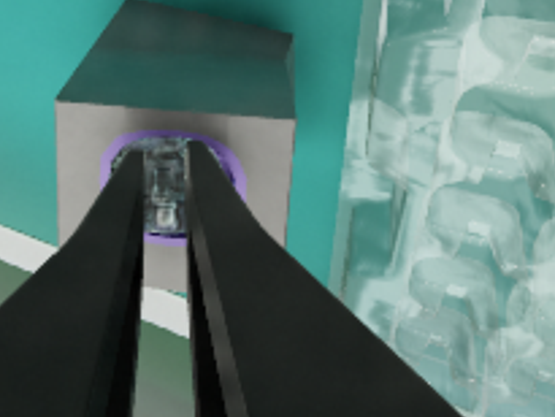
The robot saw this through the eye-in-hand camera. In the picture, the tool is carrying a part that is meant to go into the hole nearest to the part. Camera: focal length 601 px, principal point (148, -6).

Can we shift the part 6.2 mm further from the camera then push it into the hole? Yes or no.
No. Tilt the part's tail end 5 degrees to the left and 9 degrees further from the camera, pivoting on its leading end. Then make that move, and push it straight in.
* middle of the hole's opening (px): (170, 189)
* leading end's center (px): (165, 184)
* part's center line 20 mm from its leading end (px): (165, 232)
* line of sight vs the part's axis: 24 degrees
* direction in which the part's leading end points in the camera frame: [0.03, -0.11, 0.99]
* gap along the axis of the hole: 8.1 mm
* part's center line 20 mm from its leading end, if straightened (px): (152, 246)
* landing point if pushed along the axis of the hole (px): (169, 164)
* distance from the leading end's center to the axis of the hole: 6.3 mm
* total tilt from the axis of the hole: 10 degrees
